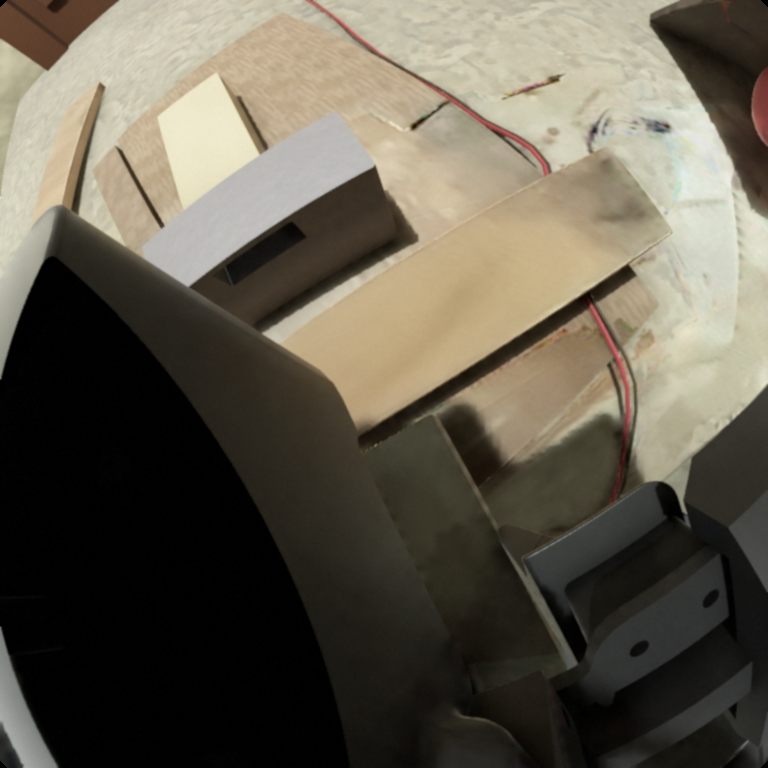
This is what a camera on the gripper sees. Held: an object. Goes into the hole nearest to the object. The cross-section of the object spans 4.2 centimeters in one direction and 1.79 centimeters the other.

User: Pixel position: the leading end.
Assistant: (385, 443)

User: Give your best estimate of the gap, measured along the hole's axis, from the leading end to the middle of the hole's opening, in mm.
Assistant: 97.1

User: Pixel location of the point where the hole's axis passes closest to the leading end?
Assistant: (358, 455)

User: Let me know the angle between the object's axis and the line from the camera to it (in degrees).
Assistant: 82

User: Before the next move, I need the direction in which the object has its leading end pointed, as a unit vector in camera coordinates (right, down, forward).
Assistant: [-0.46, -0.84, 0.28]

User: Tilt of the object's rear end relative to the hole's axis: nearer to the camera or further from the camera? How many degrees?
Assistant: 11° nearer

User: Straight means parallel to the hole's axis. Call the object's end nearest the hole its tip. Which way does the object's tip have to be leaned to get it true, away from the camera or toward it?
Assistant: Toward

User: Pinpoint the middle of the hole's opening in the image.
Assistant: (259, 255)

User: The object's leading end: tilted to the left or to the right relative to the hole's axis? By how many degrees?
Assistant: 1° right

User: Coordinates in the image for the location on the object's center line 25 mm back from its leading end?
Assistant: (417, 503)

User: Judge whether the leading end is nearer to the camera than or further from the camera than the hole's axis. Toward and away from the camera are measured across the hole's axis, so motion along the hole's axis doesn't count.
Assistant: nearer

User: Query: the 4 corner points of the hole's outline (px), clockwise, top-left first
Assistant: (211, 276), (291, 220), (307, 237), (233, 286)

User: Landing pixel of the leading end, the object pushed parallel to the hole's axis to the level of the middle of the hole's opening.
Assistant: (278, 233)
